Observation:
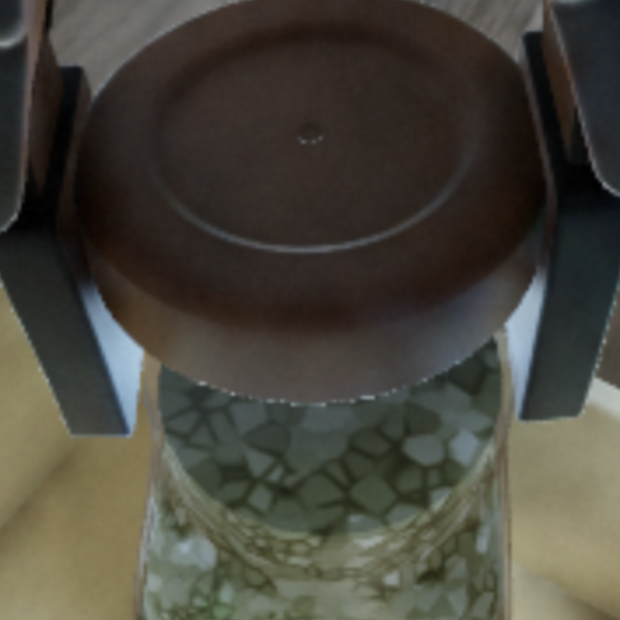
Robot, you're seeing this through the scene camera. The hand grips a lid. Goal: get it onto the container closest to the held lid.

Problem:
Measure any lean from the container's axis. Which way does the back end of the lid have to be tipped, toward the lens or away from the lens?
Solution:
Toward the lens
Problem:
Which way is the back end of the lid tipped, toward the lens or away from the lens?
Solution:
Away from the lens
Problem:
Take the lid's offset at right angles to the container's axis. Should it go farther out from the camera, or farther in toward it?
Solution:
Farther in toward the camera, 12.3 mm.
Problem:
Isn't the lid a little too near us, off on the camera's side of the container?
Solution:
No
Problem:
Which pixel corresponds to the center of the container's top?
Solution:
x=331, y=369
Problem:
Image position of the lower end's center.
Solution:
x=314, y=215
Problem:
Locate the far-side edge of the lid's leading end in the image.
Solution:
x=308, y=66
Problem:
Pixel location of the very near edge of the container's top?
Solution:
x=330, y=547
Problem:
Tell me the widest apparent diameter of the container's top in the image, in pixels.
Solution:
377 px
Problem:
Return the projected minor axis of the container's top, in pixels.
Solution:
318 px
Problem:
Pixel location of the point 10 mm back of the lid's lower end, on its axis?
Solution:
x=310, y=139
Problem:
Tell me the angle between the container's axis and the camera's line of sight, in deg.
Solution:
32°
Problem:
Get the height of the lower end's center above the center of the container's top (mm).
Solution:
8.4 mm
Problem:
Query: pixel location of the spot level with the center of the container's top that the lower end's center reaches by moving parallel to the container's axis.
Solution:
x=316, y=267
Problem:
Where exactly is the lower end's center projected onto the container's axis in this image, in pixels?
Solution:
x=330, y=319
